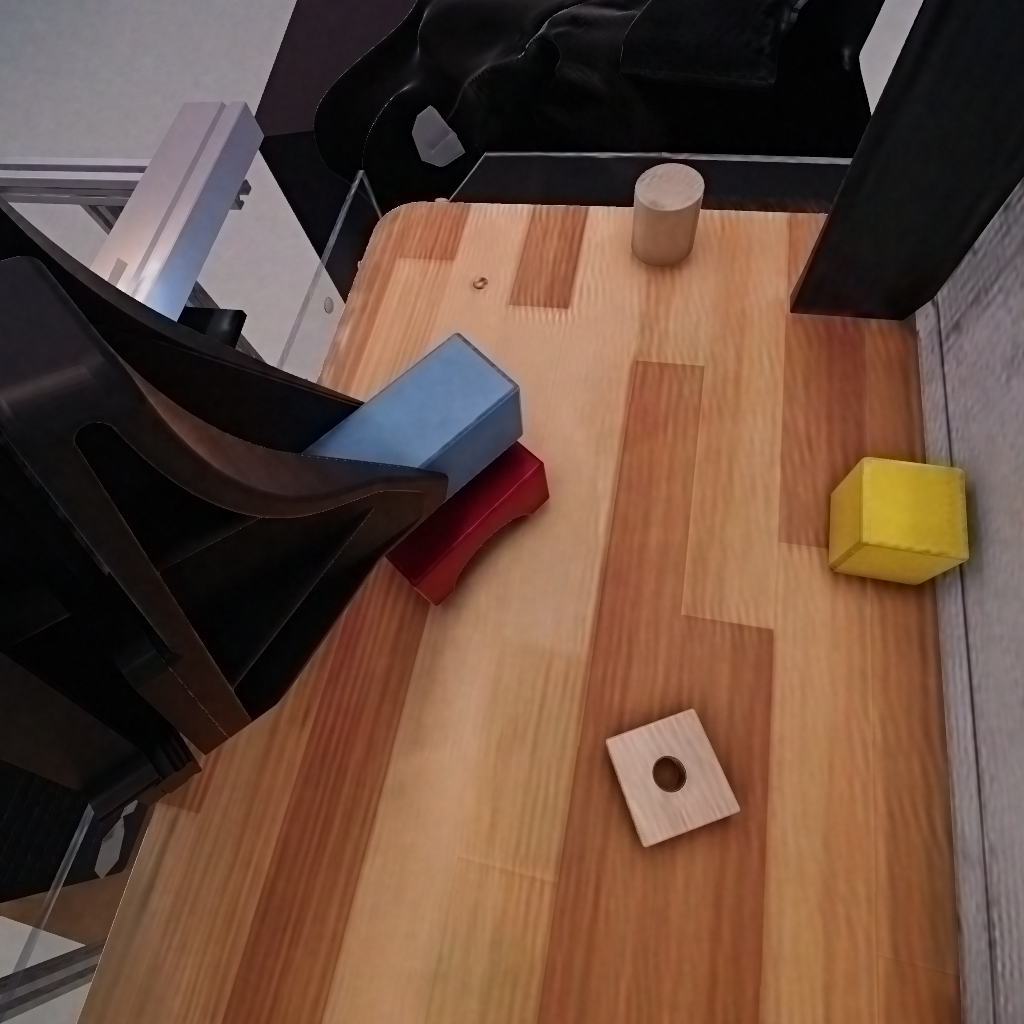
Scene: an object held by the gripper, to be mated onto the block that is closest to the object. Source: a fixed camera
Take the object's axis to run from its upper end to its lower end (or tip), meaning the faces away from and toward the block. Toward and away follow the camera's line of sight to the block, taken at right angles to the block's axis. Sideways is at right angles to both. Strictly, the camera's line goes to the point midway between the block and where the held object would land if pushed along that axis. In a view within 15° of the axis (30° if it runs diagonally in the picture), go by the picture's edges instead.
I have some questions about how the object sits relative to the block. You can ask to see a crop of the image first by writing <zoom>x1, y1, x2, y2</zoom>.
<zoom>270, 330, 670, 730</zoom>
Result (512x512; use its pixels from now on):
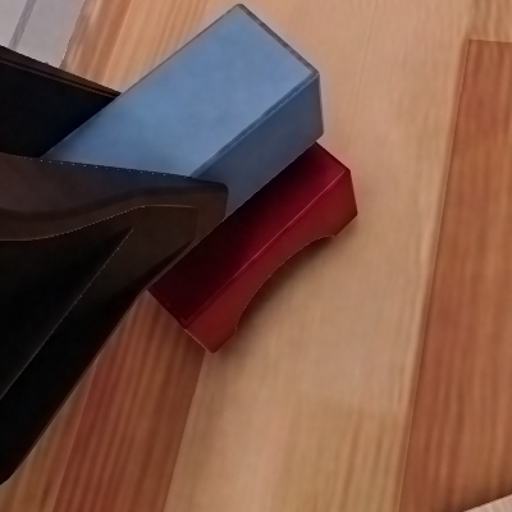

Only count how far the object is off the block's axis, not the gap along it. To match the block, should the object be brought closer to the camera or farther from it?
Closer

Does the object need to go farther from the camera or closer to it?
Closer to the camera, by 7 mm.

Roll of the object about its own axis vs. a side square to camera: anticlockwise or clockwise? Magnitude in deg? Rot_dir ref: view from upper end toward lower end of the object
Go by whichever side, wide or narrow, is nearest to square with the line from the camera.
Anticlockwise, 17.2°

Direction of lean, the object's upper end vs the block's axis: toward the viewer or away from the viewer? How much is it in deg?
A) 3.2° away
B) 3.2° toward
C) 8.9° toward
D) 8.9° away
B

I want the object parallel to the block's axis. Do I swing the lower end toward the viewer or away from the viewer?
Toward

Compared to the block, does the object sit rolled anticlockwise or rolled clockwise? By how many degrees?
Clockwise, 1.6°

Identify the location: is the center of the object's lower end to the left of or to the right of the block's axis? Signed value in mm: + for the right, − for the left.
-2

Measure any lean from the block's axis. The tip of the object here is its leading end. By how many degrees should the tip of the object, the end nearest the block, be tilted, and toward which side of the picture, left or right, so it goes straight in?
2.5° to the right

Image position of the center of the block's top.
(233, 211)

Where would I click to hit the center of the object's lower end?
(202, 173)

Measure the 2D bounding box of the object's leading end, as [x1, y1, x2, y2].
[75, 68, 327, 291]

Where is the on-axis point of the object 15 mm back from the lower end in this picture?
(189, 145)

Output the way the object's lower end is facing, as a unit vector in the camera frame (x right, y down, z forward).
[0.07, 0.36, 0.93]

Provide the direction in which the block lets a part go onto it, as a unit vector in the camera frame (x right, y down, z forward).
[0.13, 0.38, 0.91]

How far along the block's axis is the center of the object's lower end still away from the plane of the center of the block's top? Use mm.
13 mm

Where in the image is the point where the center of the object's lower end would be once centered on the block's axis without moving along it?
(221, 190)

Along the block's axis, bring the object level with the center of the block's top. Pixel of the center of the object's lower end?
(215, 195)

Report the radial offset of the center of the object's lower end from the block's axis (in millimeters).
7 mm
